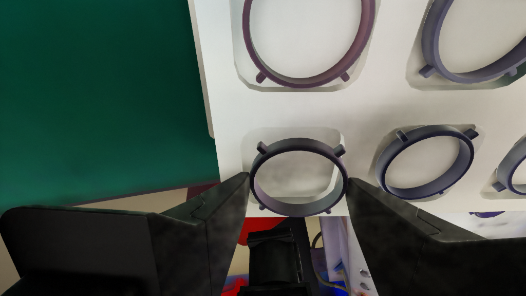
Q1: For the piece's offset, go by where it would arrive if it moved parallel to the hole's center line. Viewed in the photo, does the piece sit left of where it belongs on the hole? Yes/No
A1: No
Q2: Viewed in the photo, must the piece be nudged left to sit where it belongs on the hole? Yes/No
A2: Yes
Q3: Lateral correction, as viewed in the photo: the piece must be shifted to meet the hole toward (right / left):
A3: Left
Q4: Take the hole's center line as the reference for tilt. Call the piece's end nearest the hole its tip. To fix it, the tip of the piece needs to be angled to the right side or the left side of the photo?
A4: It needs to be angled to the left side.
